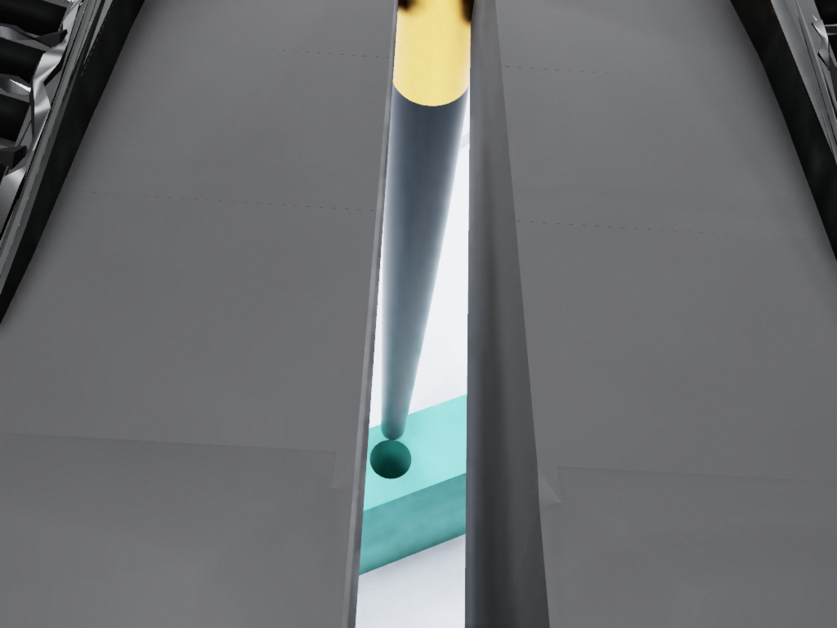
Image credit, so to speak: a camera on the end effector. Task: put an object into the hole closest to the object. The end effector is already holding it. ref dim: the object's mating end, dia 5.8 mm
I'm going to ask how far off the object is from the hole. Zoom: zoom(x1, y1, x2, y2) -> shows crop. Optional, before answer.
zoom(320, 360, 470, 510)
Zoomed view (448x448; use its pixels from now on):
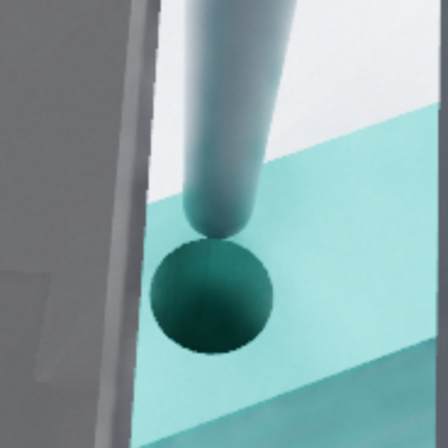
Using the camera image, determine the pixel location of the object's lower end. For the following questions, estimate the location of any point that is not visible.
x=217, y=214
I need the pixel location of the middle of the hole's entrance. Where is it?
x=211, y=295
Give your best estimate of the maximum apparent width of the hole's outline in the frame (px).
124
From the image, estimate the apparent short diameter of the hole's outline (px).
116
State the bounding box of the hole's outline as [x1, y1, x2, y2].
[149, 238, 273, 354]
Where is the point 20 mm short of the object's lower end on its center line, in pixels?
x=228, y=111
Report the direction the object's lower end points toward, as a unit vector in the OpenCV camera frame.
[-0.06, 0.41, 0.91]
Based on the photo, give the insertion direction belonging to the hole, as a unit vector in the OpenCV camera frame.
[-0.07, 0.51, 0.86]
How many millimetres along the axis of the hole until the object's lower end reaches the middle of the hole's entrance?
3 mm
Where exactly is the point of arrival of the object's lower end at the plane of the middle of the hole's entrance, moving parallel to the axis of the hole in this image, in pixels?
x=215, y=233
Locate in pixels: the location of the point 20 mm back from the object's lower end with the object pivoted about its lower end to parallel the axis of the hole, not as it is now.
x=232, y=78
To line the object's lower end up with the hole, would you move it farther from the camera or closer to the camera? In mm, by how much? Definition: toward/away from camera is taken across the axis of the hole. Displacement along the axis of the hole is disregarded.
4 mm closer
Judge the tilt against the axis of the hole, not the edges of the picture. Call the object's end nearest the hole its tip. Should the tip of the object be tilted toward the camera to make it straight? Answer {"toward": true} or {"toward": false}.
{"toward": true}
